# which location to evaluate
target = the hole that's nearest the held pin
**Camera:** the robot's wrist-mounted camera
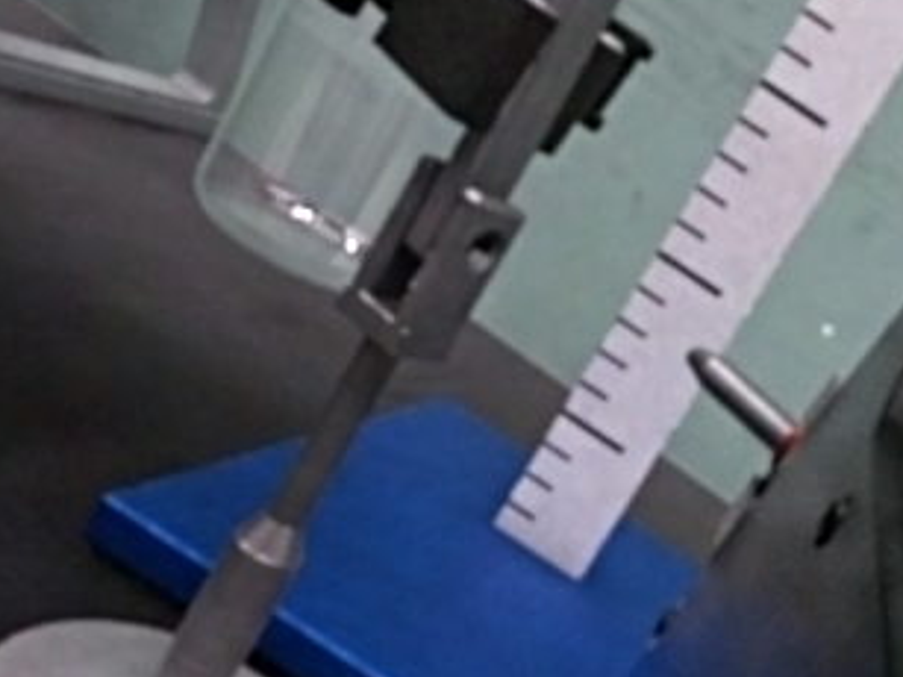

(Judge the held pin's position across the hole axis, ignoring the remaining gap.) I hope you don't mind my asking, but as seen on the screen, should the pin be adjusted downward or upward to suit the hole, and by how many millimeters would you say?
Downward, 7 mm

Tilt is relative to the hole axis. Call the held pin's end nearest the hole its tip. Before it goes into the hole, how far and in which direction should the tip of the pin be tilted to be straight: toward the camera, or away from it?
8° toward the camera

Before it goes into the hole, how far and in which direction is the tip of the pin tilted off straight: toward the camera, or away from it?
8° away from the camera

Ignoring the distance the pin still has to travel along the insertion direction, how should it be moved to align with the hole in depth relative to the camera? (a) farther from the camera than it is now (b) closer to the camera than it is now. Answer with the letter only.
b

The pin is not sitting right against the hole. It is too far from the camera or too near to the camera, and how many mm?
Too far from the camera, by 2 mm.
